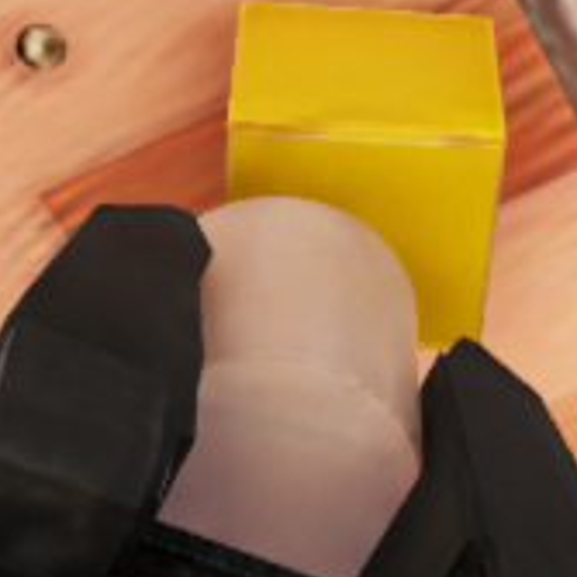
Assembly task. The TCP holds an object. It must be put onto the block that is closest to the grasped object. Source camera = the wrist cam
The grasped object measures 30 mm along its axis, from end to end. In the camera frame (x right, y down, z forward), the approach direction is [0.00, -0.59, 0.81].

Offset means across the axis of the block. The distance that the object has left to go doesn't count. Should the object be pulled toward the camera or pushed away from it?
pulled

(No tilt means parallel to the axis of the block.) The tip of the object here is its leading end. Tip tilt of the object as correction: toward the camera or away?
As correction, the tip should be tilted 1.6° toward the camera.
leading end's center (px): (279,314)
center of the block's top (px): (358,244)
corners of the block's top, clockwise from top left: (225,120), (509,138), (481,357), (219,342)
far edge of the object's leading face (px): (276,426)
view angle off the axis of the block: 31.6°
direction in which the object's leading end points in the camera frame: [-0.01, -0.57, 0.82]
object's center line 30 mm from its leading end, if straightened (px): (266,493)
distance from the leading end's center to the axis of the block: 9.5 mm
